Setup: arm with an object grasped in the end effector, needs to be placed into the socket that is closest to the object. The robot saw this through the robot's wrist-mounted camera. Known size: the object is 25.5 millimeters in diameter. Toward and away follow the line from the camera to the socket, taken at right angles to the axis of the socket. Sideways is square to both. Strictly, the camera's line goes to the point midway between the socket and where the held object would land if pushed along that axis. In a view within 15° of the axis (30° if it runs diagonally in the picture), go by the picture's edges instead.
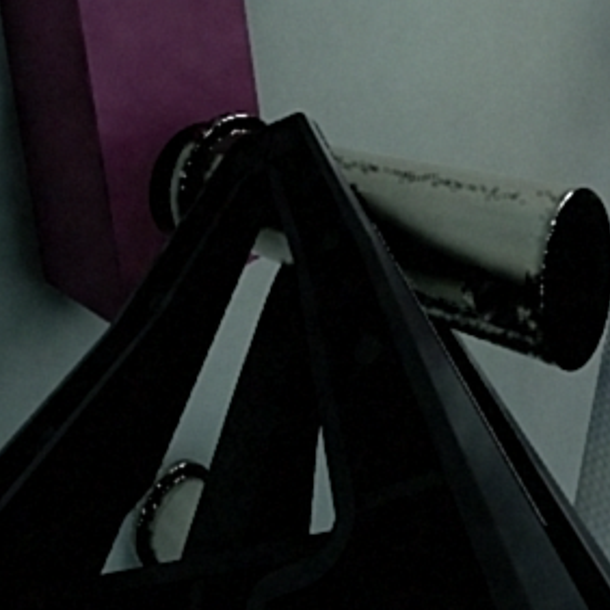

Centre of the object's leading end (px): (227, 182)
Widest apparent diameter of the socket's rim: 127 px
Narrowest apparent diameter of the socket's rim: 95 px
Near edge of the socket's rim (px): (153, 169)
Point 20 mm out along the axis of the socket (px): (261, 200)
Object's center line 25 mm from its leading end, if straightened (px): (327, 209)
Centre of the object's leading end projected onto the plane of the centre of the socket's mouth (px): (157, 163)
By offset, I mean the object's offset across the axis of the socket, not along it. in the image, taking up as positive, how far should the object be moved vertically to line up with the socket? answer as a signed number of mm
-1 mm
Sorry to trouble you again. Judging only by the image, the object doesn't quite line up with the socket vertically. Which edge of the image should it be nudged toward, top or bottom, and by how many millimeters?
Bottom, 1 mm
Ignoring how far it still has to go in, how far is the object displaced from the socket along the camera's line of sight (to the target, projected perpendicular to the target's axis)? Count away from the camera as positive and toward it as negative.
-13 mm
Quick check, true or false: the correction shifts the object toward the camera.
False
